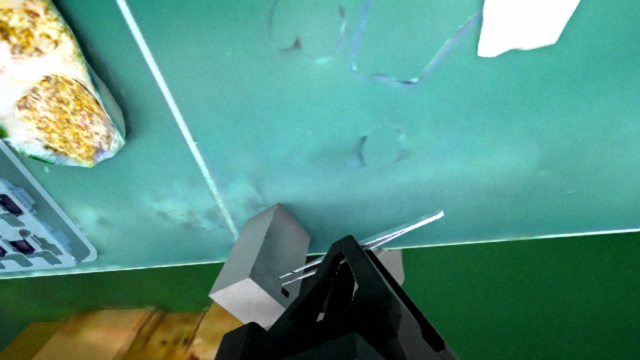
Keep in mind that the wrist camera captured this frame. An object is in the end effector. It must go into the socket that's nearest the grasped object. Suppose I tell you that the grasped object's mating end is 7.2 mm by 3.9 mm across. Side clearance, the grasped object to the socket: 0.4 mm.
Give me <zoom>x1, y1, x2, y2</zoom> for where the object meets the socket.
<zoom>230, 230, 330, 330</zoom>
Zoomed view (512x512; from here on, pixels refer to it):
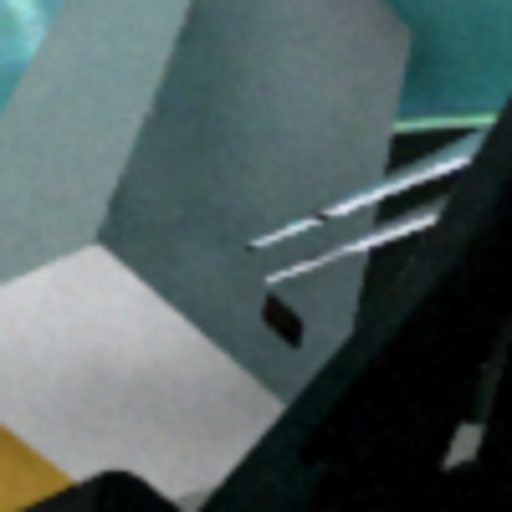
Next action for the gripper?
Turn the object 19° counterclockwise, as seen from its tail end. Shift the object 8.2 mm down in the image and 5.3 mm away from the camera. Then push it straight in.
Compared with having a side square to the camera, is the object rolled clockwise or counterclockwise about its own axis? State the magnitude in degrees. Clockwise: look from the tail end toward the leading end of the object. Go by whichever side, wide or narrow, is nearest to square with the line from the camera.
Unclear from this view: probably between 7° counterclockwise and 43° counterclockwise. I'd look again from closer, or from another side.
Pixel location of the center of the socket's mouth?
(283, 321)
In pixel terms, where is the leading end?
(257, 263)
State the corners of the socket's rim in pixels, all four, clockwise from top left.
(268, 289), (305, 323), (298, 353), (260, 319)
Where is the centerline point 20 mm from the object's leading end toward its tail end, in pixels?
(374, 213)
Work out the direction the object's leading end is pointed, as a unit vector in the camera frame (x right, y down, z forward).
[-0.81, 0.46, 0.37]
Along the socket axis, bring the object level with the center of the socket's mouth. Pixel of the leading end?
(241, 270)
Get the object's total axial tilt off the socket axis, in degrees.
1
